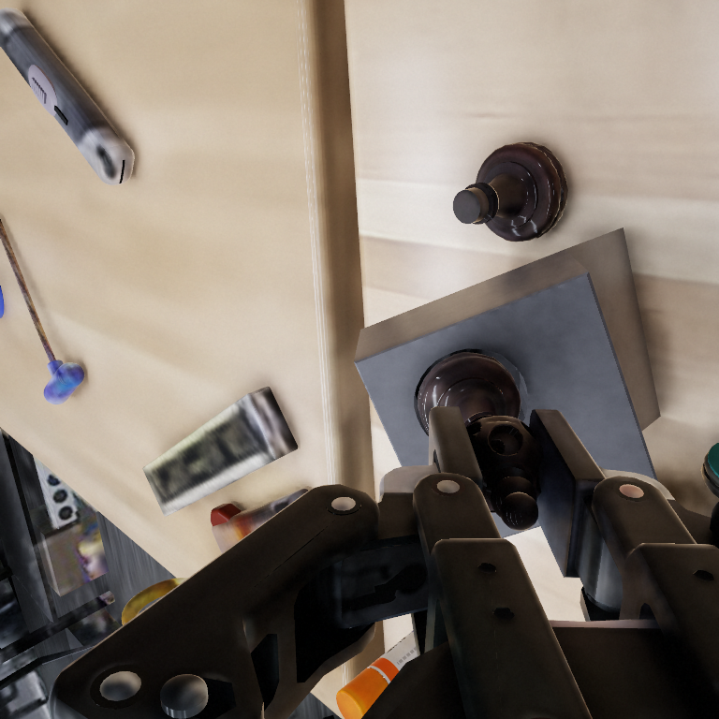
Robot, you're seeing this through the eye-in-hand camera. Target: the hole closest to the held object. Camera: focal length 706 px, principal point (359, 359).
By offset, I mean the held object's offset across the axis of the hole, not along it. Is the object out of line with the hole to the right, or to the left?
left

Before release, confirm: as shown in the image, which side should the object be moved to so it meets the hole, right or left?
Right

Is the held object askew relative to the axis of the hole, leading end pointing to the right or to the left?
left

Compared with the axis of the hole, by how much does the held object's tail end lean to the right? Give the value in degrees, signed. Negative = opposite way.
6

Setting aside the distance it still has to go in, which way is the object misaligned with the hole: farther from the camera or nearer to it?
Nearer

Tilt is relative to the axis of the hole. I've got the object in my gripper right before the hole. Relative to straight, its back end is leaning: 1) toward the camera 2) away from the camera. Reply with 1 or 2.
1
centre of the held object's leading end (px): (466, 398)
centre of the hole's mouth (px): (470, 402)
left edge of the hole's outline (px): (414, 413)
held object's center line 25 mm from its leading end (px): (483, 431)
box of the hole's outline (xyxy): [413, 348, 528, 453]
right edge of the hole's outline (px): (528, 390)
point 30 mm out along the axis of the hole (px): (480, 448)
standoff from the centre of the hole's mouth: 4.6 mm
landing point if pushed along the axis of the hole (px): (465, 392)
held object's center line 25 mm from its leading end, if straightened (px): (474, 436)
